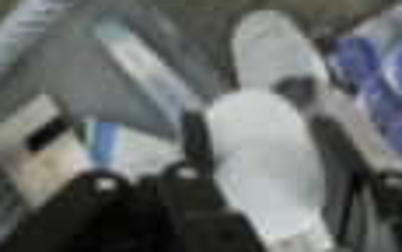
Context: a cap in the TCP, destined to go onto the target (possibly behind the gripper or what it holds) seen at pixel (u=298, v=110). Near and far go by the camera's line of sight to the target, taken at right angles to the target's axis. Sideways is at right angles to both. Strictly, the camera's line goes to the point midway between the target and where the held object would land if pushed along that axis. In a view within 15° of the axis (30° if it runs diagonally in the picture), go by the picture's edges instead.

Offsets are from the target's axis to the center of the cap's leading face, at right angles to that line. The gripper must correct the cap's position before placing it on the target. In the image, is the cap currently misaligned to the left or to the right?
To the left
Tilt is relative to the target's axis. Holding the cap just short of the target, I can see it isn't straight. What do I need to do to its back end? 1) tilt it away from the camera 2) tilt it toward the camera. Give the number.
2
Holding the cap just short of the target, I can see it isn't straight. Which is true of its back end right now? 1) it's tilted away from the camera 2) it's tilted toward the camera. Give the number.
1
